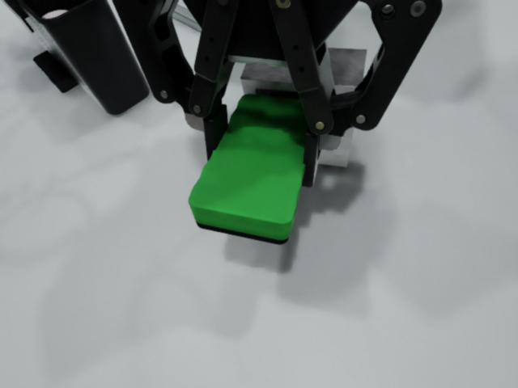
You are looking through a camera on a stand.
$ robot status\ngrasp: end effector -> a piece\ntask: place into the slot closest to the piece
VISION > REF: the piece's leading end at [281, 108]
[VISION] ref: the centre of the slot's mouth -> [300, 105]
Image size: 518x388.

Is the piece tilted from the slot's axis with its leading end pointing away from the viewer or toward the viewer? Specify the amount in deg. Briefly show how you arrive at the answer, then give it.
If it were straight, the piece would be seen about 48° from end-on
It's seen about 38° from end-on
Its tail end leans 48 - 38 = 10° toward the viewer, so its leading end points away from the viewer
Answer: Away, 10°
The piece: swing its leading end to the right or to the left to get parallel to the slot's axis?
Left
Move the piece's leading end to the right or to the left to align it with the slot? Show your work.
Leading end at [281, 108], slot at [300, 105]
Gap along the axis ≈ 8.5 mm
Pushed straight in, it lands at [283, 100]
Its miss has a component of 17.7 px to the left
Scale that way ≈ 1.38 px/mm
Offset = 17.7 / 1.38 = 12.8 mm
Answer: Right
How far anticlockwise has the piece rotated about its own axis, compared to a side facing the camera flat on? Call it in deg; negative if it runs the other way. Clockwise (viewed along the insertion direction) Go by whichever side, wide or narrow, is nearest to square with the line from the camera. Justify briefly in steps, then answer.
Across its leading end, its midline runs from [247, 104] to [316, 113]
Square to the camera, that would run from [248, 96] to [313, 121]
So it's rolled about 17° anticlockwise
Answer: 17
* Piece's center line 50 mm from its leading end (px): [263, 156]
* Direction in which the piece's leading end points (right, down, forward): [0.27, -0.75, 0.60]
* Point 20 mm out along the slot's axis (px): [295, 126]
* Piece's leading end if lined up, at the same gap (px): [298, 114]
